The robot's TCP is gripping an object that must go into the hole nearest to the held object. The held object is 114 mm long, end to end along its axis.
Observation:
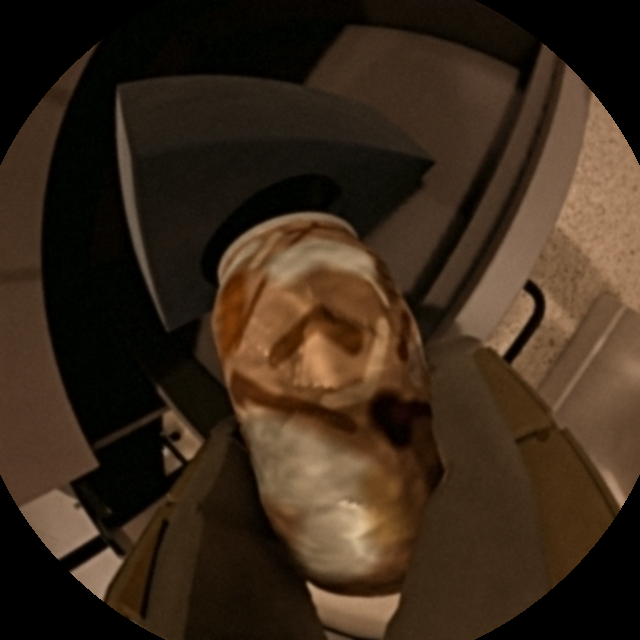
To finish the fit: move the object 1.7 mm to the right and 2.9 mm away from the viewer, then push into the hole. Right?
Not yet. Tilt the object's rear end 14° to the right and 14° away from the viewer, pivoting on its leading end. Then make that move, and slide it straight in.
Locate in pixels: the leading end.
(289, 264)
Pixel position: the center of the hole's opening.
(276, 237)
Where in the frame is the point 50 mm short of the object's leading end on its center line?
(333, 392)
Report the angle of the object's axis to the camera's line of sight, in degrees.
58°
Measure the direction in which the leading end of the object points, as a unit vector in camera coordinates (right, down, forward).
[-0.32, -0.90, 0.31]
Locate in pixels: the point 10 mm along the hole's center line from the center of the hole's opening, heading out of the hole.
(289, 255)
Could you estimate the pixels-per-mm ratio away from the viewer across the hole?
1.0
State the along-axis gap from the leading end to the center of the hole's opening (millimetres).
13.9 mm
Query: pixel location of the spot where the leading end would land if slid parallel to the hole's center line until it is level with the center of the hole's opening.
(271, 237)
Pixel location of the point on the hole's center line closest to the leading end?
(294, 263)
